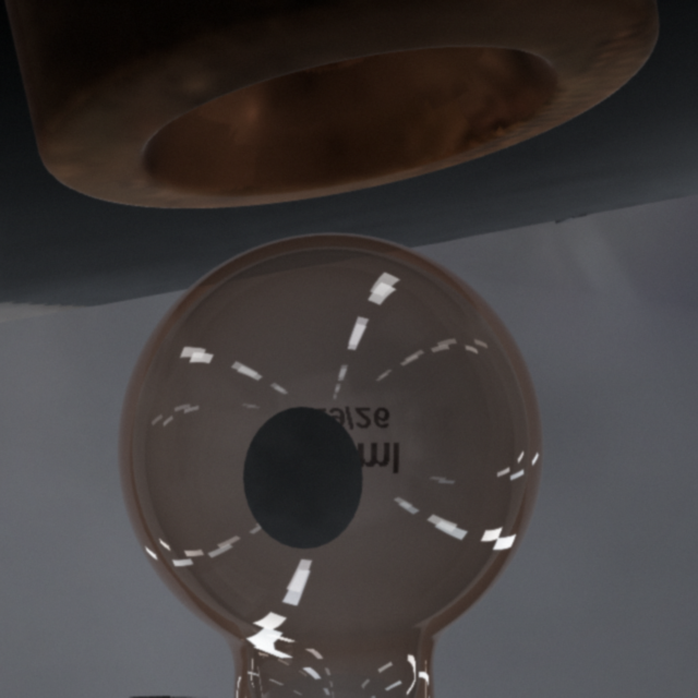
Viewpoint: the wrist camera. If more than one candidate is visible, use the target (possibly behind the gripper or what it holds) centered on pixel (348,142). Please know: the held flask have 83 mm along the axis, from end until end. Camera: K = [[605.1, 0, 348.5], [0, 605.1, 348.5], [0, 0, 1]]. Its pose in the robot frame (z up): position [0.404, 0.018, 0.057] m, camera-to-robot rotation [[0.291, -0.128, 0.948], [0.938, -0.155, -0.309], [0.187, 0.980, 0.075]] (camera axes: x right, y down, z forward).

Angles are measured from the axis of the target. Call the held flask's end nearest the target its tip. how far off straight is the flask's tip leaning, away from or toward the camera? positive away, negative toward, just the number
+12.7°

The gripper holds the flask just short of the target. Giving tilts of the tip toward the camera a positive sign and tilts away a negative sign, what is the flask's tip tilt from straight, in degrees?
-12.7°

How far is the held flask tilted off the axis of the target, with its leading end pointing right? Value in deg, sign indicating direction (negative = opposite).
+9.6

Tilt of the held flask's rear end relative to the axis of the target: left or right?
Left

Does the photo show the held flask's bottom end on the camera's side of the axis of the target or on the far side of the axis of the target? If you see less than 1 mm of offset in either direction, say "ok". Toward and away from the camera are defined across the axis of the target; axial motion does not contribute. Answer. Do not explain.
Camera's side

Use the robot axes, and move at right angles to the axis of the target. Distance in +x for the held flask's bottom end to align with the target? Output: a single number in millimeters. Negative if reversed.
+8.4

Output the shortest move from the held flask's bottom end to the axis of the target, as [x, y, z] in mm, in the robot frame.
[8.4, 2.7, 0.0]

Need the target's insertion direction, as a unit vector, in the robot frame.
[0.00, 0.00, -1.00]

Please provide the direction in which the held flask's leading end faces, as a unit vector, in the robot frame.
[0.25, 0.10, -0.96]

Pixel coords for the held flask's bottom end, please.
[331, 243]

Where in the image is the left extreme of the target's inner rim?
[153, 181]

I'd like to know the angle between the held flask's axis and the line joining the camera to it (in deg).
72.2

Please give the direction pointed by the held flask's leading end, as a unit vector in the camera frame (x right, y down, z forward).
[-0.01, -0.99, 0.14]

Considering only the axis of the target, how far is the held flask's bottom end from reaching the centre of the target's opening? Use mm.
14.1 mm

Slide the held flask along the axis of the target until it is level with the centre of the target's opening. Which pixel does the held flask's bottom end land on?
[310, 135]

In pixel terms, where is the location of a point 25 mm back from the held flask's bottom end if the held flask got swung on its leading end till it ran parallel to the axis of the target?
[366, 427]
